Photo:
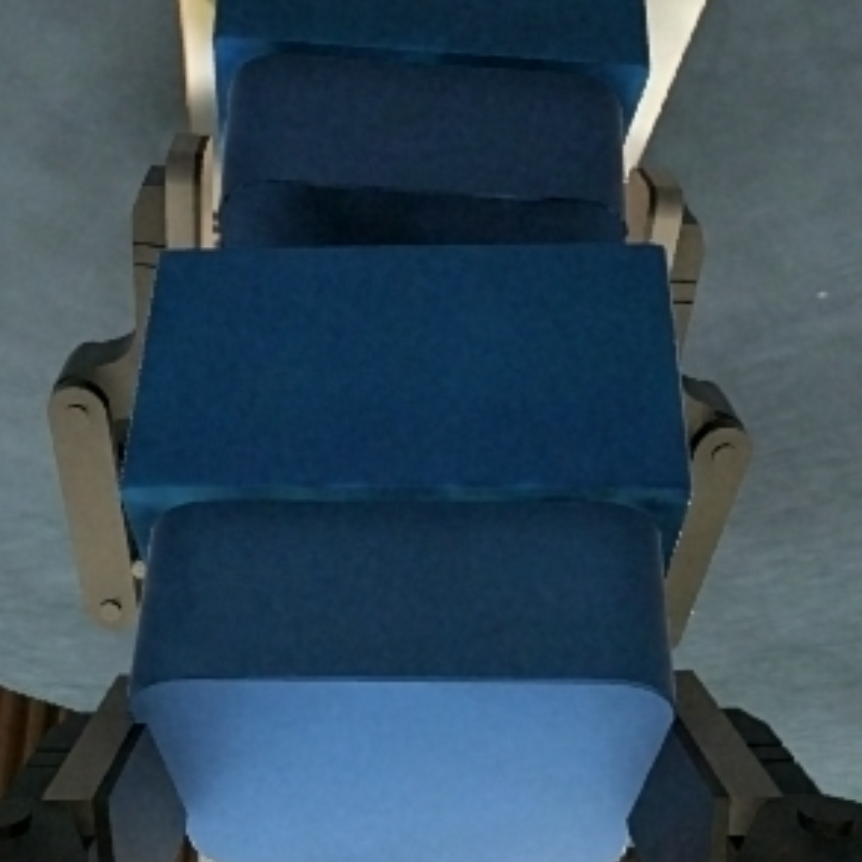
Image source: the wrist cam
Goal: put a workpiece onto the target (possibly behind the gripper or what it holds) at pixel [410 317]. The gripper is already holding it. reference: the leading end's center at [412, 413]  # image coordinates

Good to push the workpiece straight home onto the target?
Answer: No. Tilt the workpiece's tail end 9° farther from the camera, pivoting on its leading end. Roll it 6° clockwise, as seen from its tail end. Shift the workpiece 1 mm left and 9 mm farther from the camera. Then slide it straight on.
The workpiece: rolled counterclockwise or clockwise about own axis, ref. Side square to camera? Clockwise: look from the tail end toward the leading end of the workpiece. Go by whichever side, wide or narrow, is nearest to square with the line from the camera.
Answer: counterclockwise
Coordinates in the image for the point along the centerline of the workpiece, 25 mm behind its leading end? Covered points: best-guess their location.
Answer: [409, 556]
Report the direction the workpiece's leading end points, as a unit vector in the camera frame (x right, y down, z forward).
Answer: [0.03, -0.87, 0.50]
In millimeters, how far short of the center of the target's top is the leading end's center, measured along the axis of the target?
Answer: 23 mm
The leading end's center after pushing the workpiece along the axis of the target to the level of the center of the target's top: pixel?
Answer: [415, 282]
